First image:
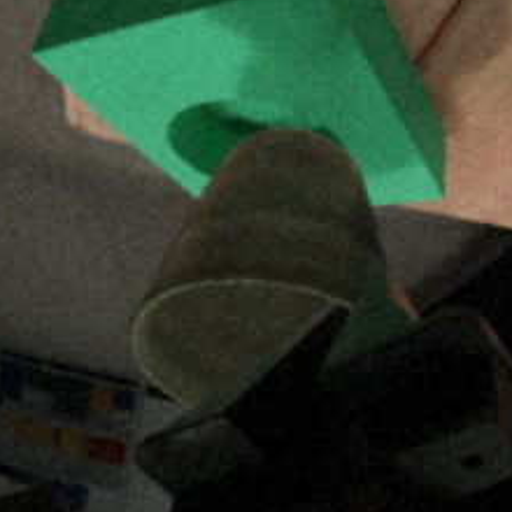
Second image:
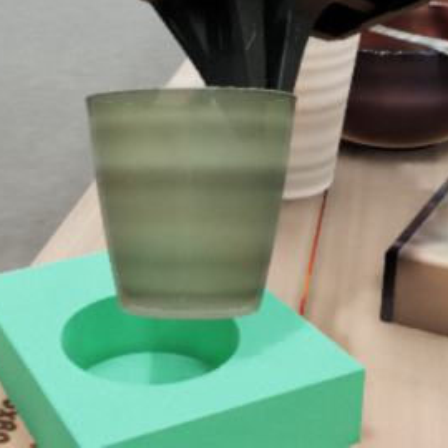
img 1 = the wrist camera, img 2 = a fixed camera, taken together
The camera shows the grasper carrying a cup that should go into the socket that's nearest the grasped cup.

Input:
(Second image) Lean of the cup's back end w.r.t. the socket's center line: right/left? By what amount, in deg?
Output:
right, 1.1 deg
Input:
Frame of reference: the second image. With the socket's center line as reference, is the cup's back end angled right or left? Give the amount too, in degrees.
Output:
right, 1.1 deg
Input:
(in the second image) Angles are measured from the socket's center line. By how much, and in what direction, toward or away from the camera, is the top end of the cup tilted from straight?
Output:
22.6° away from the camera
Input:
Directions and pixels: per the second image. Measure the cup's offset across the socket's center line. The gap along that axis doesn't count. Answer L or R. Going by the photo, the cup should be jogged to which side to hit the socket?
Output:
L
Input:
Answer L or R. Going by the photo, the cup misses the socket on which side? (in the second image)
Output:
R
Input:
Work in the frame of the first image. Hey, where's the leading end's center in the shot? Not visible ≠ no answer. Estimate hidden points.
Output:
[291, 182]
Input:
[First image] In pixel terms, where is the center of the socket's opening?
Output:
[255, 151]
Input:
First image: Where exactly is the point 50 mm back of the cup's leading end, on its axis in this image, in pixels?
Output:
[276, 284]
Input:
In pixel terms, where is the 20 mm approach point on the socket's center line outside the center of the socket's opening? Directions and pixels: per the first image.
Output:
[247, 197]
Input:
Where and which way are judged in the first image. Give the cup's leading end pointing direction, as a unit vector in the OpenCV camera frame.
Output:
[0.07, -0.57, 0.82]
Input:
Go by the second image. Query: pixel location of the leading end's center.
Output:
[189, 311]
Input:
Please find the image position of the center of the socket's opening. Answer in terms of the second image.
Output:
[149, 334]
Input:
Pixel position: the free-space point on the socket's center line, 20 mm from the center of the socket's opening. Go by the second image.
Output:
[148, 289]
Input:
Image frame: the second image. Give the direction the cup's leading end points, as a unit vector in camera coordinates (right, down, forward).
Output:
[0.00, 1.00, 0.02]
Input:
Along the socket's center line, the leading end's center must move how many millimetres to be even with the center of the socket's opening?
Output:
10.9 mm
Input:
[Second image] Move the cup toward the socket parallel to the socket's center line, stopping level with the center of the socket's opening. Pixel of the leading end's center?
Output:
[189, 335]
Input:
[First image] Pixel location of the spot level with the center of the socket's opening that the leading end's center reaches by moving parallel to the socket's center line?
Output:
[295, 157]
